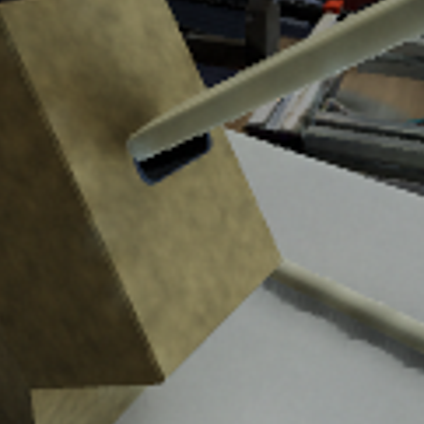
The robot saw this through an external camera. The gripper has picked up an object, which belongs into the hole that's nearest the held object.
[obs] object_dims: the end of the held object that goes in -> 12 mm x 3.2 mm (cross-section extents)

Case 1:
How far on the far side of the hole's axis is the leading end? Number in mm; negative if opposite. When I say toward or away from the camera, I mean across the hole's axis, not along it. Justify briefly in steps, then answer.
Leading end at (151,135), hole at (175,148)
Gap along the axis ≈ 2.1 mm
Pushed straight in, it lands at (140,140)
Its miss has a component of 28.9 px to the near side
Scale that way ≈ 5.59 px/mm
Offset = 28.9 / 5.59 = 5.2 mm
Answer: -5.2

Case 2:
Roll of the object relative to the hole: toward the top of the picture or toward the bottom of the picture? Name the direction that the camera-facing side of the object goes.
Down

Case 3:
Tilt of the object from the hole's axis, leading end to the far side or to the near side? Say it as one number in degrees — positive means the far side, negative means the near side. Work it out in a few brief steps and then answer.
If it were straight, the object would be seen about 44° from end-on
It's seen about 37° from end-on
Its tail end leans 44 - 37 = 7° to the near side, so its leading end points to the far side
Answer: +7
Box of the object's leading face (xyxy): [122, 113, 179, 159]
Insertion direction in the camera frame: [-0.73, 0.34, 0.60]
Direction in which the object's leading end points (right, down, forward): [-0.65, 0.34, 0.68]
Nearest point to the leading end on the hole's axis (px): (186,144)
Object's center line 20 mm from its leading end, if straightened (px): (273,84)
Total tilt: 7°
